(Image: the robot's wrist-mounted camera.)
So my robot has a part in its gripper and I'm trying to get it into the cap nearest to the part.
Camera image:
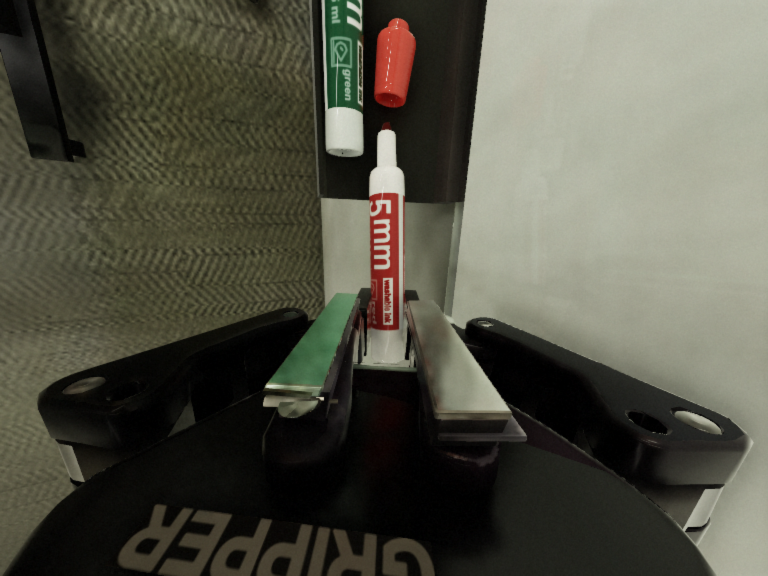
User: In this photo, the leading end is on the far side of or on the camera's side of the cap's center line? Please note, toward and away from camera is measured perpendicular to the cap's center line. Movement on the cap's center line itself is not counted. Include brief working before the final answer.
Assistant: Leading end at (386, 123), cap at (389, 100)
Gap along the axis ≈ 11.6 mm
Pushed straight in, it lands at (389, 95)
Its miss has a component of 4.9 px towards the camera
Scale that way ≈ 1.01 px/mm
Offset = 4.9 / 1.01 = 4.9 mm
Answer: camera's side

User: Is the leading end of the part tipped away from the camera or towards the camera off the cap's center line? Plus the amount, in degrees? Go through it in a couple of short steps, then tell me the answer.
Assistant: If it were straight, the part would be seen about 71° from end-on
It's seen about 62° from end-on
Its rear end leans 71 - 62 = 9° towards the camera, so its leading end points away from the camera
Answer: 9° away

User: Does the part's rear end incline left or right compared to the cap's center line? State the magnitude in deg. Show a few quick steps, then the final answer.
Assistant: Leading end at (386, 123)
50 mm back along its center line: (387, 228)
If it were straight, that would be at (373, 228)
The difference has a component of 13.3 px right
At about 1.94 px/mm, that's 13.3 / 1.94 = 6.9 mm
Its rear end leans asin(6.9 / 50) = 8° that way, so its leading end points left
Answer: 8° right
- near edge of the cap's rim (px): (390, 93)
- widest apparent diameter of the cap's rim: 28 px
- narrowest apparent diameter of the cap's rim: 13 px
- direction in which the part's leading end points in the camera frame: [-0.01, -1.00, -0.09]
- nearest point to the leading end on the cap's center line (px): (386, 126)
